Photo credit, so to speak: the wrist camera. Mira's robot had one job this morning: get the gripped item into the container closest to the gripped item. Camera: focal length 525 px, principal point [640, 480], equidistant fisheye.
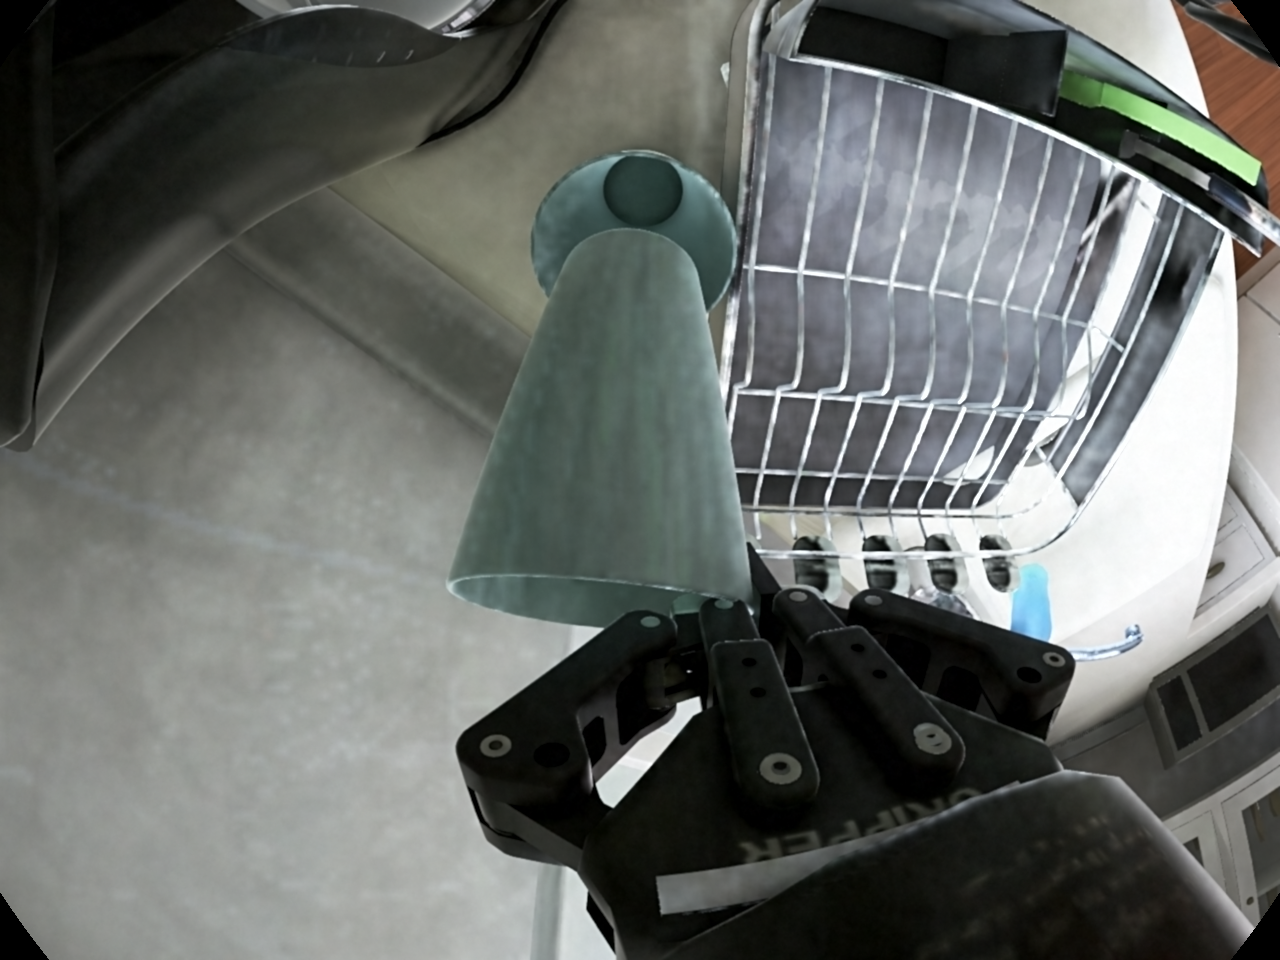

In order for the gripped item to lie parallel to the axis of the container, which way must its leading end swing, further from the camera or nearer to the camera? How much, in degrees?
Further, 23°

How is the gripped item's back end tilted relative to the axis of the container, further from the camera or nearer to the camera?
Further

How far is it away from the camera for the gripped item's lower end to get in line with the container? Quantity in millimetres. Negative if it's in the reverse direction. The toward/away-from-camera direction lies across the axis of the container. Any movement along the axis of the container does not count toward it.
-4.3

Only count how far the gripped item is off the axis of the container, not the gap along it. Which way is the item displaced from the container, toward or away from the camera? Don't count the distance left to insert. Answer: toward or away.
away

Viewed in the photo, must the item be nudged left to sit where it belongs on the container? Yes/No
Yes
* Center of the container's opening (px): [632, 252]
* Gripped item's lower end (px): [630, 274]
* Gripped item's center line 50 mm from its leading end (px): [619, 375]
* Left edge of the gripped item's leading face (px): [566, 267]
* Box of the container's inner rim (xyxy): [534, 156, 732, 338]
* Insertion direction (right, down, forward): [0.04, -0.69, 0.72]
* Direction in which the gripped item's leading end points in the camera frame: [0.07, -0.92, 0.39]
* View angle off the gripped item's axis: 45°
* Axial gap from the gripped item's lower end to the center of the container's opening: 15.6 mm
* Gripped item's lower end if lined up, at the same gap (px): [630, 265]
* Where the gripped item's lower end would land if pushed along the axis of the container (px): [632, 261]
